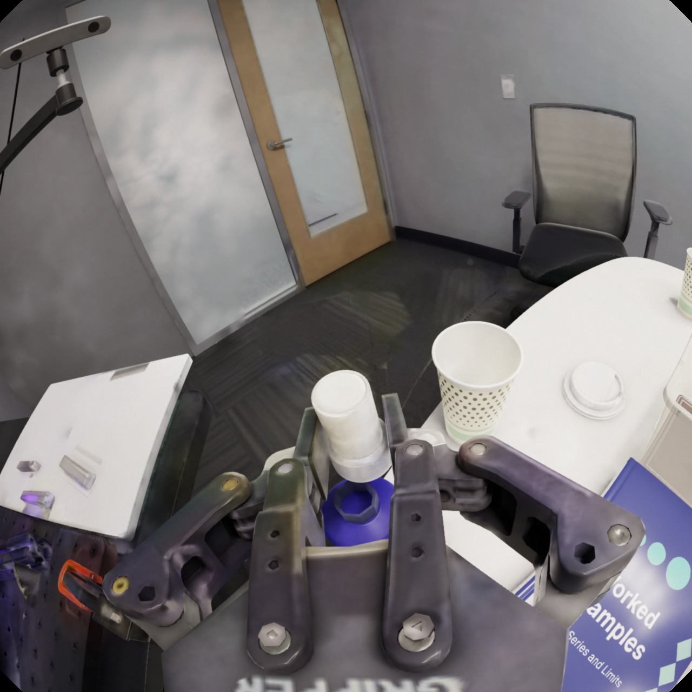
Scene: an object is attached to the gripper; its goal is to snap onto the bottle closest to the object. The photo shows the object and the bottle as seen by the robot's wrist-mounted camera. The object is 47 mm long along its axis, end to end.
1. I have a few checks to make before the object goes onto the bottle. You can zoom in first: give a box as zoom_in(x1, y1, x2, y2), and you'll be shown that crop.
zoom_in(280, 350, 490, 560)
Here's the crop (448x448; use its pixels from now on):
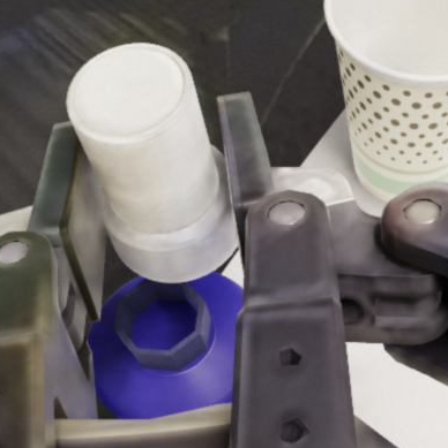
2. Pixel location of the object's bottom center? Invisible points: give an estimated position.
x=177, y=223
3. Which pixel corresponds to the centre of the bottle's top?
x=159, y=314
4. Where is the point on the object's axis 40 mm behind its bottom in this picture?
x=137, y=113
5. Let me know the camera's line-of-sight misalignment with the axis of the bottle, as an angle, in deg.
27°
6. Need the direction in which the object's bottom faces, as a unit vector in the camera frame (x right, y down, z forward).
[0.21, 0.73, 0.65]
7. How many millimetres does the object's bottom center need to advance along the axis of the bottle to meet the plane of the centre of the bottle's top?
30.8 mm
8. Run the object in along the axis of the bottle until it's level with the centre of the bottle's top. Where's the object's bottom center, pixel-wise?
x=199, y=285
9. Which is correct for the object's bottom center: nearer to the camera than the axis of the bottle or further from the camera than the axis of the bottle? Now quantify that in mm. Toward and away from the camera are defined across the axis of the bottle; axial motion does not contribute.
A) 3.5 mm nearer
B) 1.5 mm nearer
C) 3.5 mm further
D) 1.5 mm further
C
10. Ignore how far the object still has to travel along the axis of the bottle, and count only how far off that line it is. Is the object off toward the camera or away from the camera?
away from the camera
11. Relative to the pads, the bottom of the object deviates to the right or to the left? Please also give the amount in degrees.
Right, 1°
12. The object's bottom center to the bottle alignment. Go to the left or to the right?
Left
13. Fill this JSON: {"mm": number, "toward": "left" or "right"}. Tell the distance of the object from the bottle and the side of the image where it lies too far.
{"mm": 12.1, "toward": "right"}
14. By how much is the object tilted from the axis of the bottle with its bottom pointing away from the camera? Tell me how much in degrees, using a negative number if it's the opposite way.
3
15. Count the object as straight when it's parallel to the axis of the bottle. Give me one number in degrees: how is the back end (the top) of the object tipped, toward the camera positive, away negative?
+3°
